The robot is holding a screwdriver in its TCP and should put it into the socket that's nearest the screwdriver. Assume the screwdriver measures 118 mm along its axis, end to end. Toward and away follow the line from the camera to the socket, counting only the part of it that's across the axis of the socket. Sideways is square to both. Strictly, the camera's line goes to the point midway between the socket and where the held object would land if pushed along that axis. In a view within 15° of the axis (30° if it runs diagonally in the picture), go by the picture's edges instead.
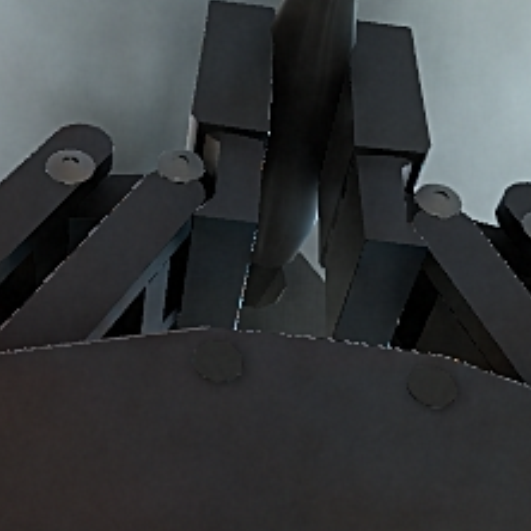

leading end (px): [265, 251]
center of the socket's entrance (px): [240, 268]
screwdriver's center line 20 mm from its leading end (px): [292, 128]
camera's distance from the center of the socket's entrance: 12.7 cm
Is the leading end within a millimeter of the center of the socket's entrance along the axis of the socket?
yes
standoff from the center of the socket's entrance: 0.7 mm
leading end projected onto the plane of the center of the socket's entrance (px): [263, 254]
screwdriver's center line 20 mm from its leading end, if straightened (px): [334, 139]
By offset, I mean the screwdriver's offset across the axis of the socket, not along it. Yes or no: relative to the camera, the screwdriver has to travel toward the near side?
Yes
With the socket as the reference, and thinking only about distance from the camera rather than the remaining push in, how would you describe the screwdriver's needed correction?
Closer to the camera
